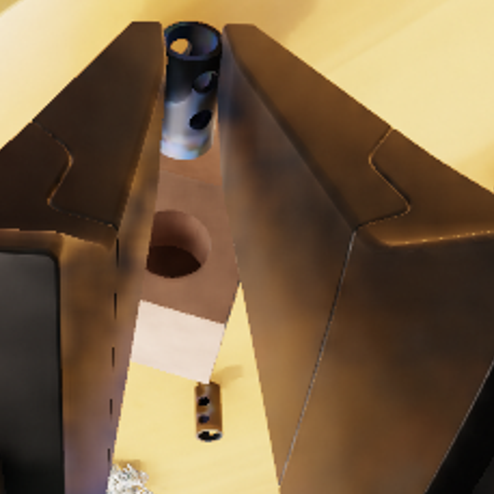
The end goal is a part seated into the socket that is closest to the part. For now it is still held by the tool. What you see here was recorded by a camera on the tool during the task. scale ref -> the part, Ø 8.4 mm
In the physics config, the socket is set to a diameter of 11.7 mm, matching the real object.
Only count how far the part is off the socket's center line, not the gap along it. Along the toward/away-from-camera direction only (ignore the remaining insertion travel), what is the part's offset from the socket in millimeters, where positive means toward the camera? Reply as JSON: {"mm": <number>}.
{"mm": -9}

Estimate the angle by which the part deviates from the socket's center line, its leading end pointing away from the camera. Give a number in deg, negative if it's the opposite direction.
-8

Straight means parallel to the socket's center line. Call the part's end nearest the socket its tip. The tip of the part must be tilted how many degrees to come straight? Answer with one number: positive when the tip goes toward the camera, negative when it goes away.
-8°
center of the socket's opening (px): (171, 243)
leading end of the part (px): (182, 140)
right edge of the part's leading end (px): (212, 143)
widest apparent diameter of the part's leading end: 60 px
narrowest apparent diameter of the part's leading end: 41 px
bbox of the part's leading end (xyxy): [153, 120, 212, 161]
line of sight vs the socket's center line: 30 deg

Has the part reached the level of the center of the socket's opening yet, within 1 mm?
no
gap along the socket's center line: 14 mm
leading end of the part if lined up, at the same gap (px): (177, 192)
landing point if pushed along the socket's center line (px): (176, 194)
